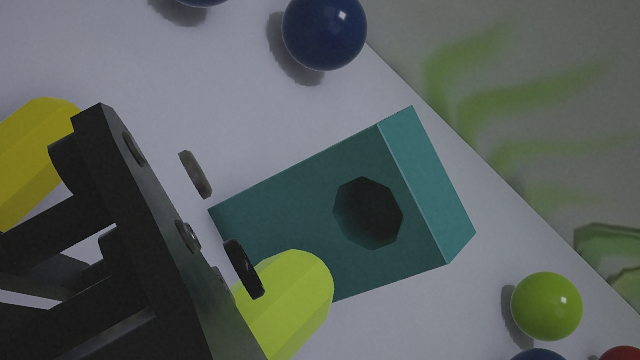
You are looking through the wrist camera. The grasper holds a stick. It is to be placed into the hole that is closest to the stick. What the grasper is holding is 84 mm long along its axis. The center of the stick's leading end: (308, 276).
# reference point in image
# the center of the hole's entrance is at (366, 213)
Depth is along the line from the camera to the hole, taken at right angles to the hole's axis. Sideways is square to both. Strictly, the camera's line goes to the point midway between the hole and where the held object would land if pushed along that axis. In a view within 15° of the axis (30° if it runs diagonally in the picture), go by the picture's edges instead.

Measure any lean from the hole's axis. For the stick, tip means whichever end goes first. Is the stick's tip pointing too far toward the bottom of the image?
No

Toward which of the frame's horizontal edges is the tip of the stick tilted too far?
Toward the top edge

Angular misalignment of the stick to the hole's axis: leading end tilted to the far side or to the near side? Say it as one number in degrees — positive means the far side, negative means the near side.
-3

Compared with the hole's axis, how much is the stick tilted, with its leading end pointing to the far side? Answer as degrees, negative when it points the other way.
-3

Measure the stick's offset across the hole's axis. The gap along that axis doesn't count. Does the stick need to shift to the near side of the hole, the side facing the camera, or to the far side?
near

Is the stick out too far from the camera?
Yes

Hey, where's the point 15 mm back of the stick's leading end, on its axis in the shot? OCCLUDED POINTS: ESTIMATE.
(274, 308)

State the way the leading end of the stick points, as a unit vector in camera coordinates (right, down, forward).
[0.49, -0.36, 0.79]

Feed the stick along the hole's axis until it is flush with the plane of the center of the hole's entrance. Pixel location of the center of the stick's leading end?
(360, 234)

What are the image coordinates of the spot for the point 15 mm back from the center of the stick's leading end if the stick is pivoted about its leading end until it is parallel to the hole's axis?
(273, 304)
